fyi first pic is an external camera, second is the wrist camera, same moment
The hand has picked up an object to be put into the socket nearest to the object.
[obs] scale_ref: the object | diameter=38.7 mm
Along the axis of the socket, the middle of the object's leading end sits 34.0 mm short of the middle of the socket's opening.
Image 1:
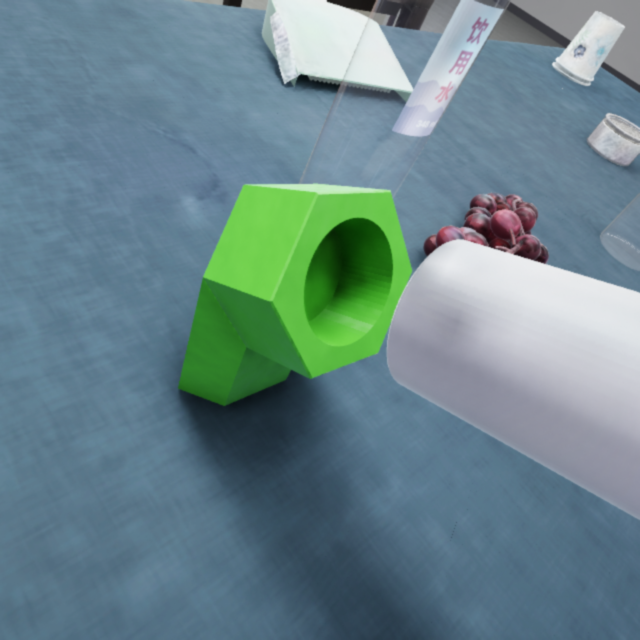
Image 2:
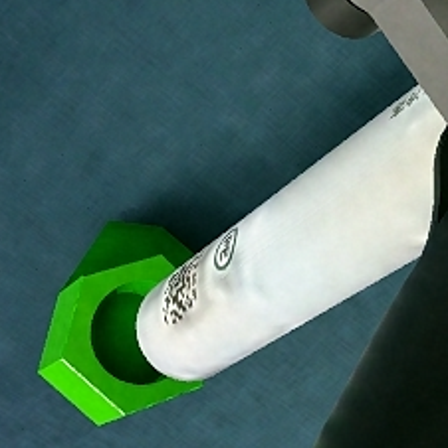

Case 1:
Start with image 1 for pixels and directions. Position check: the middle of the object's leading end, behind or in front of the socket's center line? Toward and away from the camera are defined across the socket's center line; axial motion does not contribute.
In front

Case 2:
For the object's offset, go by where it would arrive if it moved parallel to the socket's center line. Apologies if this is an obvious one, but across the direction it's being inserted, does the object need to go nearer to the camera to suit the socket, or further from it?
further

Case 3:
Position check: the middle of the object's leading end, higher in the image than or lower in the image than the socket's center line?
Lower

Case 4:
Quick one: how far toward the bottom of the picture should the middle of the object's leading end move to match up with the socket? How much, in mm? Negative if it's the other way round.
-2.0

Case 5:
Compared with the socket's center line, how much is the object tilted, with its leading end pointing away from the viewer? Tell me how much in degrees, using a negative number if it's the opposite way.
-3

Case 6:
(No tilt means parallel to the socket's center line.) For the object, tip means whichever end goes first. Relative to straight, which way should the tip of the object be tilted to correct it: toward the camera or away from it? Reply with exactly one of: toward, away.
away

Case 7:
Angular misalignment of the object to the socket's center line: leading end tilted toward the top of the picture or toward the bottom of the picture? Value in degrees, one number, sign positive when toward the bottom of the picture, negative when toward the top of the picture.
-7

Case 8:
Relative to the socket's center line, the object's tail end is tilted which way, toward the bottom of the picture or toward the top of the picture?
Down
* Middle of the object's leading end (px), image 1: (434, 314)
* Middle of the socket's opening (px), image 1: (352, 283)
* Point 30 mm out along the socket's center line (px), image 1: (435, 306)
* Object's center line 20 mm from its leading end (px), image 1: (509, 346)
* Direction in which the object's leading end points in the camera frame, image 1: [-0.70, -0.37, 0.62]
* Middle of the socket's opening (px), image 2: (143, 331)
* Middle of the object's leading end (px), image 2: (187, 328)
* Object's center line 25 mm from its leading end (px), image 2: (218, 308)
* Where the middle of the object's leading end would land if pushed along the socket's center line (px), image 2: (156, 344)
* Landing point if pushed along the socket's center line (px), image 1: (336, 286)
